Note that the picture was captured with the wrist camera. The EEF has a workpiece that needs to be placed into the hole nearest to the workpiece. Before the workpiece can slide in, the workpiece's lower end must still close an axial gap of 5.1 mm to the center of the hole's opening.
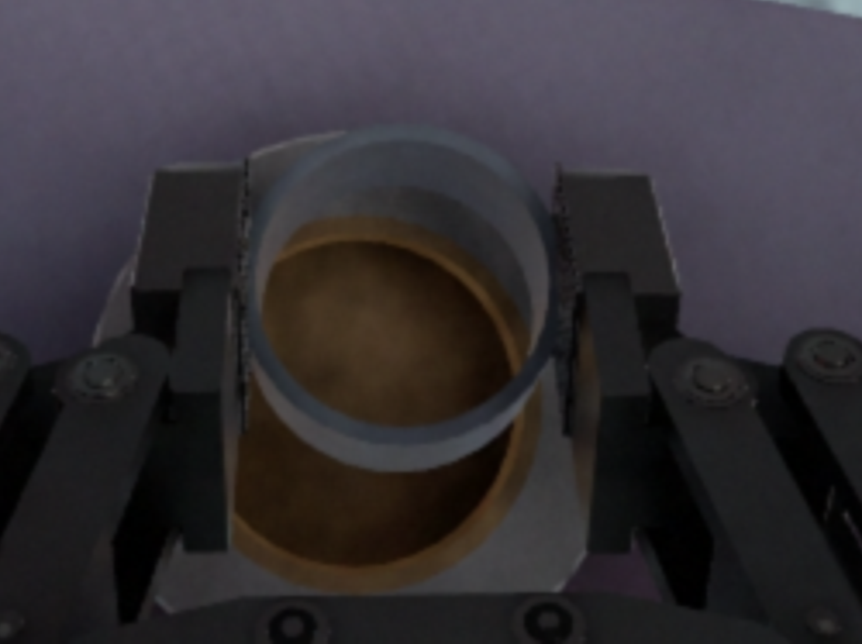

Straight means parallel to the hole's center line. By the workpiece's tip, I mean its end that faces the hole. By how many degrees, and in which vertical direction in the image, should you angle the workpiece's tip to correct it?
10.8° up

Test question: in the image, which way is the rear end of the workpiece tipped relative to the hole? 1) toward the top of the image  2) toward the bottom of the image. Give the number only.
1

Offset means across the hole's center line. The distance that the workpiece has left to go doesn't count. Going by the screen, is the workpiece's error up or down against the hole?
The error is up on the screen.
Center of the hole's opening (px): x=358, y=400
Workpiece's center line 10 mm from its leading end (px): x=401, y=290
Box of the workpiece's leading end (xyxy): [244, 170, 549, 472]
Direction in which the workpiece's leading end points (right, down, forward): [-0.05, 0.40, 0.91]
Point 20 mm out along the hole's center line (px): x=365, y=399
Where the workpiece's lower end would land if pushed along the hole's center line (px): x=395, y=318
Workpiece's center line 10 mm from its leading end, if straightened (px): x=403, y=311
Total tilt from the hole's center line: 10.9°
